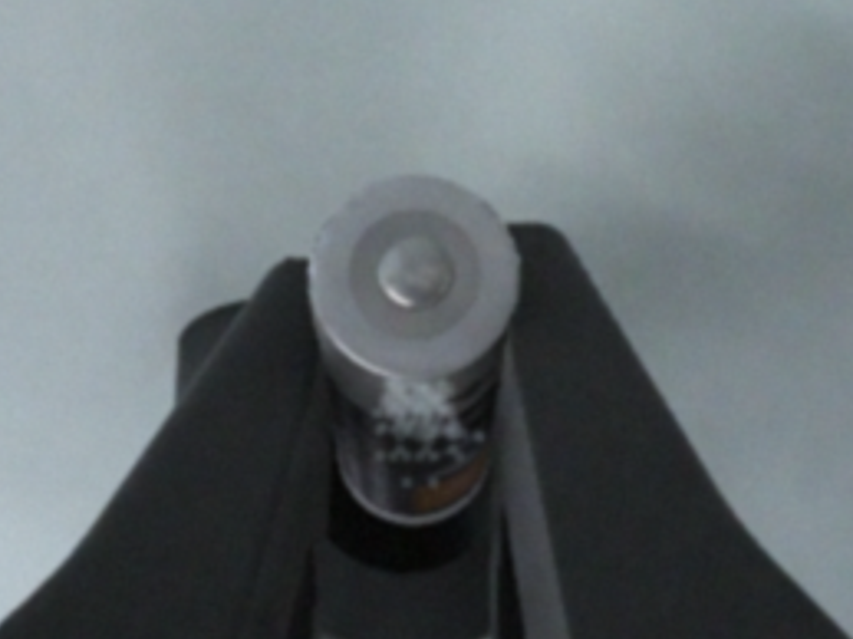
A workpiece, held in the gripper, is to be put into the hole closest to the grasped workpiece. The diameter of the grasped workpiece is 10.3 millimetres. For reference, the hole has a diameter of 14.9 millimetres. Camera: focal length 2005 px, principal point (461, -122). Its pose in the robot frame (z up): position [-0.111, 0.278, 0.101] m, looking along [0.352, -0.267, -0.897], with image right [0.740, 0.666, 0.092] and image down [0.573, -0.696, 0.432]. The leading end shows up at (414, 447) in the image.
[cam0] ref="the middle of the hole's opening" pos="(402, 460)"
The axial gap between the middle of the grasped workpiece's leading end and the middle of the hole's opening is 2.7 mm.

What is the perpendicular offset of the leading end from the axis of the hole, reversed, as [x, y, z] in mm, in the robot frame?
[-0.2, -0.2, 0.1]
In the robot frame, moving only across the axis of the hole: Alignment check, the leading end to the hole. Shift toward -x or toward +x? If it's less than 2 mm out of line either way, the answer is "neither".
neither
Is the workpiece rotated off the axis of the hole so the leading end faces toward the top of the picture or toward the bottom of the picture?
up
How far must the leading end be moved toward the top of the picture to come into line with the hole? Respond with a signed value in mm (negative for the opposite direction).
-0.1
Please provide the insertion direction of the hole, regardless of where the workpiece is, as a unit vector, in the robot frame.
[0.43, -0.72, -0.54]
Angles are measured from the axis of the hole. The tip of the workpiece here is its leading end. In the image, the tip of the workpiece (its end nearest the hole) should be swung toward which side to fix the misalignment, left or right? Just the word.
left
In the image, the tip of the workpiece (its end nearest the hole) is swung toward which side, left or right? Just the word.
right
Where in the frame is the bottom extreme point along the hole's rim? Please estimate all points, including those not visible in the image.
(400, 573)
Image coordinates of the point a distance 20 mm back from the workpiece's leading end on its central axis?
(414, 381)
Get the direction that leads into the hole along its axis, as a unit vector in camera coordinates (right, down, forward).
[-0.22, 0.51, 0.83]
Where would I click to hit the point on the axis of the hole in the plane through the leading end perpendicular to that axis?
(410, 449)
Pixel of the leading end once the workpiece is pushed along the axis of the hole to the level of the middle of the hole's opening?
(406, 458)
